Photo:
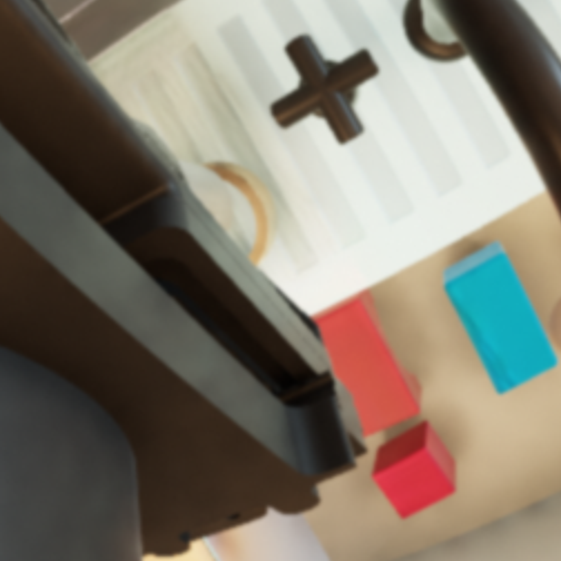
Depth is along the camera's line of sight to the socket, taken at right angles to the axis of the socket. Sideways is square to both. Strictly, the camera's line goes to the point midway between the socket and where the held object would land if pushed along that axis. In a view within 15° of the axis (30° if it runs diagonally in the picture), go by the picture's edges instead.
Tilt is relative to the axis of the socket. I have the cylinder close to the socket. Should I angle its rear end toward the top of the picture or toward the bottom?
Bottom
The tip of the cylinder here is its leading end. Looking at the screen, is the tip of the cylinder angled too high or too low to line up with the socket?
Too low
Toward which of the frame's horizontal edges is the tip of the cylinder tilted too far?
Toward the bottom edge
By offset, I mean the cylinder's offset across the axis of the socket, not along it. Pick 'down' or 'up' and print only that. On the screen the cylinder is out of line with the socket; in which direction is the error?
up
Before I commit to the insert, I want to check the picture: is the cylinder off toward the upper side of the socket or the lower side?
It's off toward the upper side in the picture.
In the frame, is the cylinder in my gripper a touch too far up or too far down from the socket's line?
up
